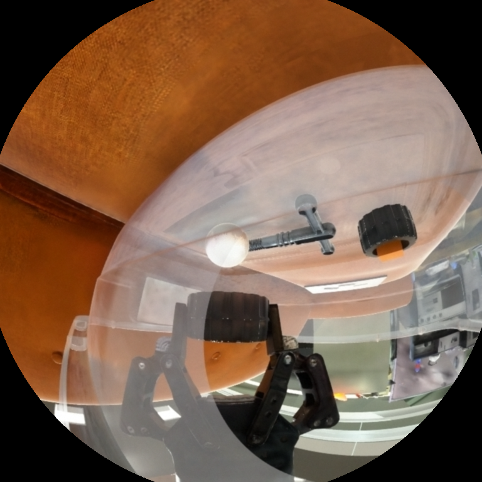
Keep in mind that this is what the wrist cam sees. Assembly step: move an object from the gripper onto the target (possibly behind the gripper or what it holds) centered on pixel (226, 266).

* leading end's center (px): (228, 299)
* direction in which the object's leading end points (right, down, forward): [0.02, -0.87, 0.49]

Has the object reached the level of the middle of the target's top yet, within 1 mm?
no
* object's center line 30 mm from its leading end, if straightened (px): (227, 338)
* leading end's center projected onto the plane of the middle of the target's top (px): (229, 266)

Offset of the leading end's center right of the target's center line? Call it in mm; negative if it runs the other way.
2.6

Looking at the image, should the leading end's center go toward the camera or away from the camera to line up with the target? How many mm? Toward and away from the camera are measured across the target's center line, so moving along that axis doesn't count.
Can't tell exactly from this view: somewhere between 5.0 mm toward and 8.0 mm away. A closer look or another angle would help.

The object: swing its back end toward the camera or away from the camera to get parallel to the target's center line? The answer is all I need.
away

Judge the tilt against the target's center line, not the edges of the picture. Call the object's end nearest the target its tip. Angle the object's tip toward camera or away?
toward
